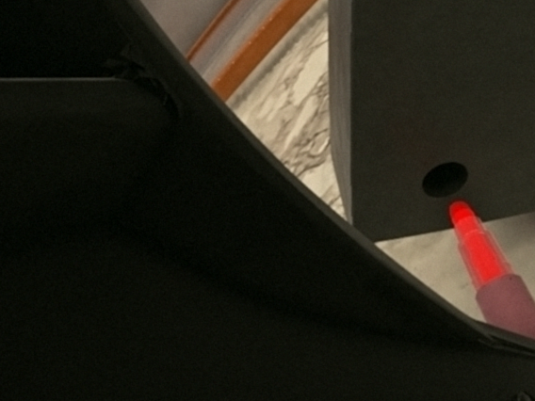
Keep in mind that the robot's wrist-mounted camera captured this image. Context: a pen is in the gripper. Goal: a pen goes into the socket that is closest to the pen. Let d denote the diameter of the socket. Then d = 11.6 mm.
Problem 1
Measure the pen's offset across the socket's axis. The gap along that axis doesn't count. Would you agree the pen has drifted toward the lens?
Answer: No

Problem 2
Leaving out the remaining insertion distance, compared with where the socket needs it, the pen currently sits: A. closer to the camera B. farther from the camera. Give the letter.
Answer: B
